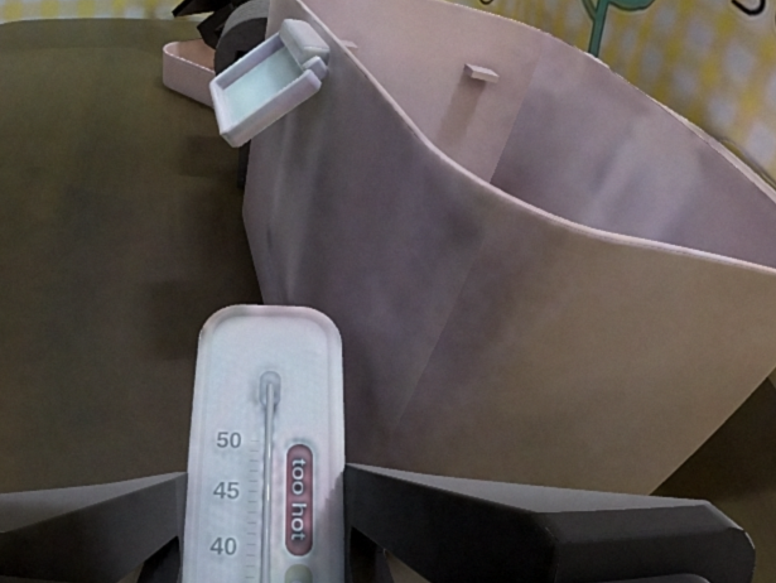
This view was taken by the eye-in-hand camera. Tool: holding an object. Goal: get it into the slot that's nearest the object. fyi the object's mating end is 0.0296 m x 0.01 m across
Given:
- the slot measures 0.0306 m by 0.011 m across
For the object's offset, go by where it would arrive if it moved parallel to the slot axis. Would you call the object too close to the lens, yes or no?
Yes
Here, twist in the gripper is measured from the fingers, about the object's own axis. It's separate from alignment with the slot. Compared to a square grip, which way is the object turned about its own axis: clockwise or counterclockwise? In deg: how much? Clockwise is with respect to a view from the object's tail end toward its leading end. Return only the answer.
0°
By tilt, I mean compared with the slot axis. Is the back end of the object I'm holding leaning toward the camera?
No.
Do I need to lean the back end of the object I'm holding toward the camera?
Yes.
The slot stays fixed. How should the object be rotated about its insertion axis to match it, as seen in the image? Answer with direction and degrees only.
clockwise 7 degrees
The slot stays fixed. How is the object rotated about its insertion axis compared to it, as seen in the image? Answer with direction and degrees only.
counterclockwise 7 degrees
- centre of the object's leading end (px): (271, 315)
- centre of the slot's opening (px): (263, 63)
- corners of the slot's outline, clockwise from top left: (235, 50), (295, 57), (291, 77), (232, 69)
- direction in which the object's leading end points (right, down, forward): [0.01, -0.91, 0.42]
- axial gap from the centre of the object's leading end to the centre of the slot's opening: 211.9 mm
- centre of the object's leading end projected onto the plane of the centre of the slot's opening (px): (278, 48)
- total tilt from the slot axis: 16°
